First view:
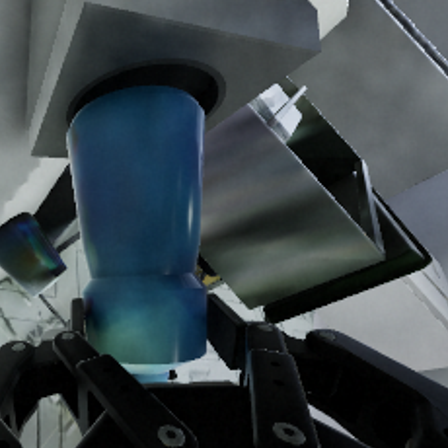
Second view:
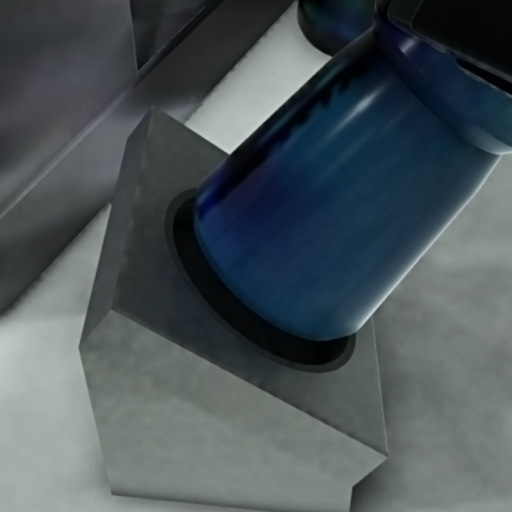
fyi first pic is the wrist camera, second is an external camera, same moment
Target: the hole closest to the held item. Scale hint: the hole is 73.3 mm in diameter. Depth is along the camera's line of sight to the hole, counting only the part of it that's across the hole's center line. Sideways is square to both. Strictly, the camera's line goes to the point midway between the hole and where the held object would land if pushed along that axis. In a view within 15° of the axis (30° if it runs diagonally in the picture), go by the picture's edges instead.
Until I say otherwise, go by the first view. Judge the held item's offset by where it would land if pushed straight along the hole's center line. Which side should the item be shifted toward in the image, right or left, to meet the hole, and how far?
Right, 5.4 mm
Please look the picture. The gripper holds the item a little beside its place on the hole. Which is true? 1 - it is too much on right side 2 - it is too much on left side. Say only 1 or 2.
2
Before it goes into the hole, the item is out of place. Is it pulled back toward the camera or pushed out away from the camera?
Pushed out
